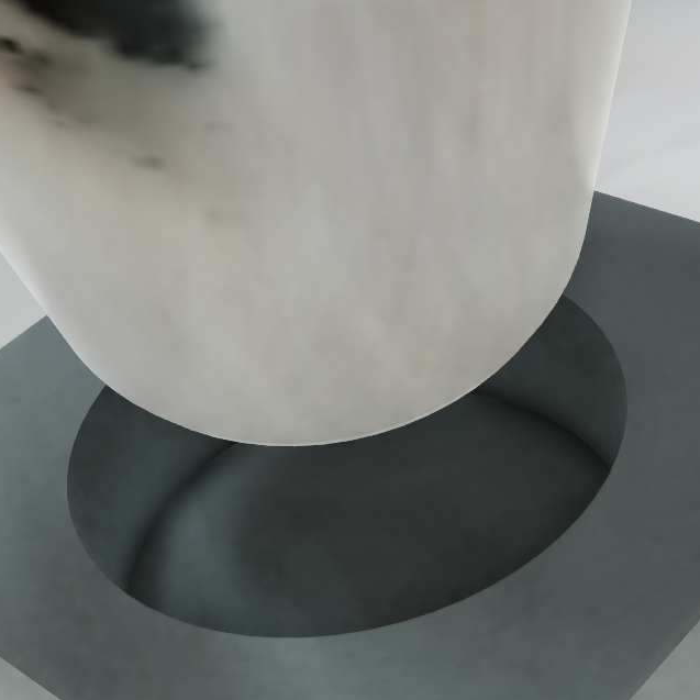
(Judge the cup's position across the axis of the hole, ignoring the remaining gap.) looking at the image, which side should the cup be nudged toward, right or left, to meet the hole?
left
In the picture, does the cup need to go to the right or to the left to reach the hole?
It needs to go to the left.
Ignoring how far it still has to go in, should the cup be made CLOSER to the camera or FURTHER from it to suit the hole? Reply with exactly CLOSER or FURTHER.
CLOSER
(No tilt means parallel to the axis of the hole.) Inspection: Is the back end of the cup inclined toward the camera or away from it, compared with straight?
The back end is inclined 17.5° toward the camera.
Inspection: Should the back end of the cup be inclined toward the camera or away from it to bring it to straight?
The back end should be inclined 17.5° away from the camera.
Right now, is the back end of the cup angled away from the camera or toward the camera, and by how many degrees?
Toward the camera, 17.5 degrees
